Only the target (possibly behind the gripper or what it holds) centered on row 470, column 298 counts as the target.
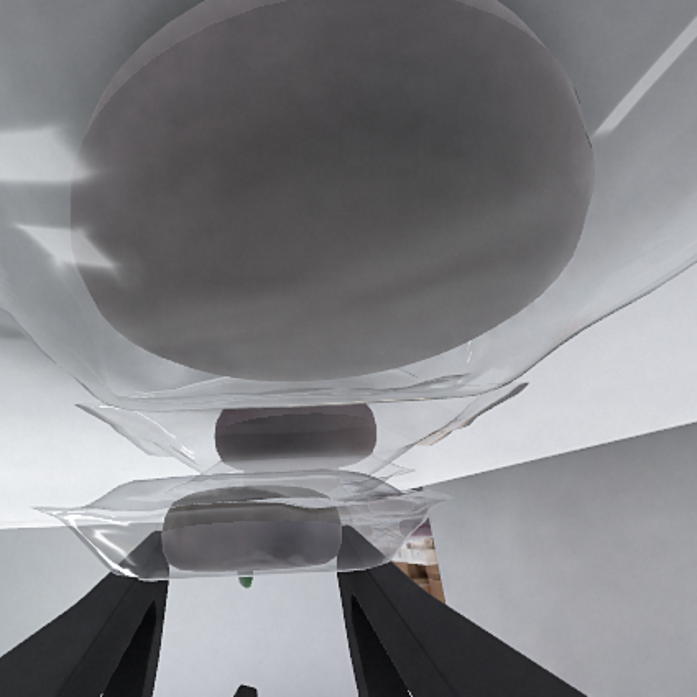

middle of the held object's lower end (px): [250, 490]
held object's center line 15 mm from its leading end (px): [252, 558]
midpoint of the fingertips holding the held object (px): [253, 549]
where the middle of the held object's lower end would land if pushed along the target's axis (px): [250, 473]

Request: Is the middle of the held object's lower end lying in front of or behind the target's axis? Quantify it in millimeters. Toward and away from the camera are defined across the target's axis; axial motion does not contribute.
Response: Unclear from this view: somewhere between 6 mm in front and 6 mm behind. I'd look again from closer, or from another side.

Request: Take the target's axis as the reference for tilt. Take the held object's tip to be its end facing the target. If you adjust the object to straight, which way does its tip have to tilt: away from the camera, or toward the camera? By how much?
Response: Toward the camera, 4 degrees

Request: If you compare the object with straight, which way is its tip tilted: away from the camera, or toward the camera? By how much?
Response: Away from the camera, 4 degrees

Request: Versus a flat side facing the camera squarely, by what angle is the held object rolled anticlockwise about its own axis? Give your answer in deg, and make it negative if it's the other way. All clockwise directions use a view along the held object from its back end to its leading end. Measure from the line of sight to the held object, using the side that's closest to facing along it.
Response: 2
